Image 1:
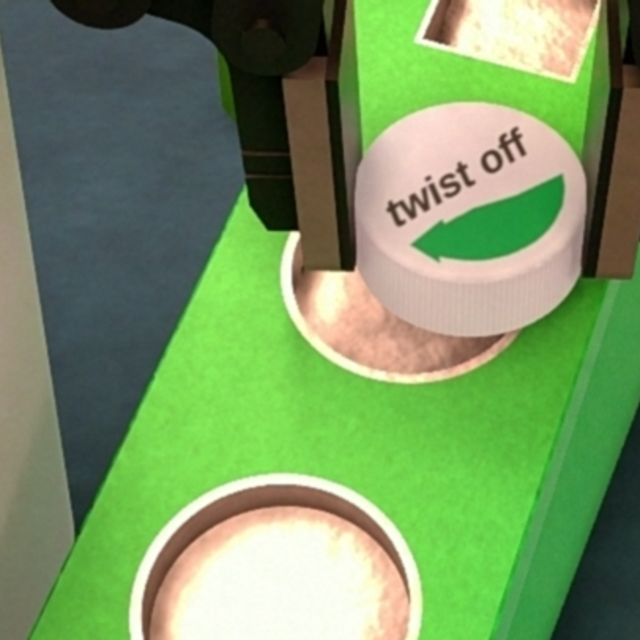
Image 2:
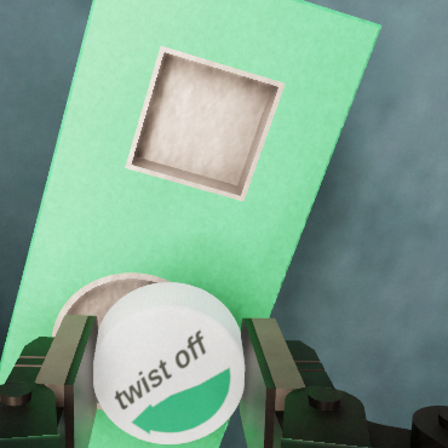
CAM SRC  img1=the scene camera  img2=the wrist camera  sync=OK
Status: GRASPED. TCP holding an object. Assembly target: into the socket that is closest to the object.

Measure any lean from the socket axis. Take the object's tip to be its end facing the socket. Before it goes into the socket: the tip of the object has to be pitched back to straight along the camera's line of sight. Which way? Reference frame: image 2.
Toward the lens
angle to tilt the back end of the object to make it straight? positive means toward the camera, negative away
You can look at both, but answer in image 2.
-4°
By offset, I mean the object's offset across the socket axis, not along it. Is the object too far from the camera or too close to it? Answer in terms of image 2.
Too close to the camera, by 2.1 mm.
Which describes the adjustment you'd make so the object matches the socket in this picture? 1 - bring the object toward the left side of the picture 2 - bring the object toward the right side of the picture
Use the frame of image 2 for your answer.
1
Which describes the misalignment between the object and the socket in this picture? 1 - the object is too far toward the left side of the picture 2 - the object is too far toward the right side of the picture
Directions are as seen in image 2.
2
